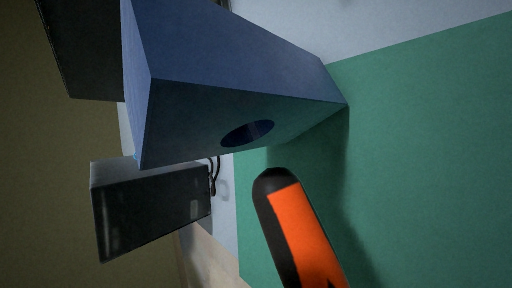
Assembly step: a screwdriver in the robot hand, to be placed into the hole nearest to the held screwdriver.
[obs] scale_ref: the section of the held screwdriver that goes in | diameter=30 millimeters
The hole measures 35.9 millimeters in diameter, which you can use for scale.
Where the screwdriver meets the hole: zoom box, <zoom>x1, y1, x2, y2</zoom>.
<zoom>140, 68, 360, 288</zoom>
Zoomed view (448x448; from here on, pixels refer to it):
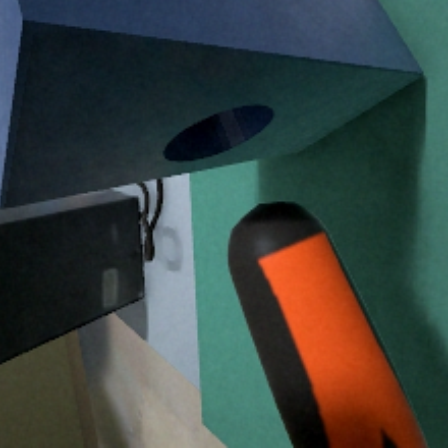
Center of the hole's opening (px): [220, 136]
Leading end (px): [258, 204]
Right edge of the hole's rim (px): [274, 113]
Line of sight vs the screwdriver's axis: 82°
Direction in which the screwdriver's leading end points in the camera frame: [-0.37, -0.88, 0.30]
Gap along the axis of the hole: 23.5 mm

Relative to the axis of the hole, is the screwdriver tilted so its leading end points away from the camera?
Yes

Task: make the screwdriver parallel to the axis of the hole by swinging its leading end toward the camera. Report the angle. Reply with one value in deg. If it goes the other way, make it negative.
3
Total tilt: 3°
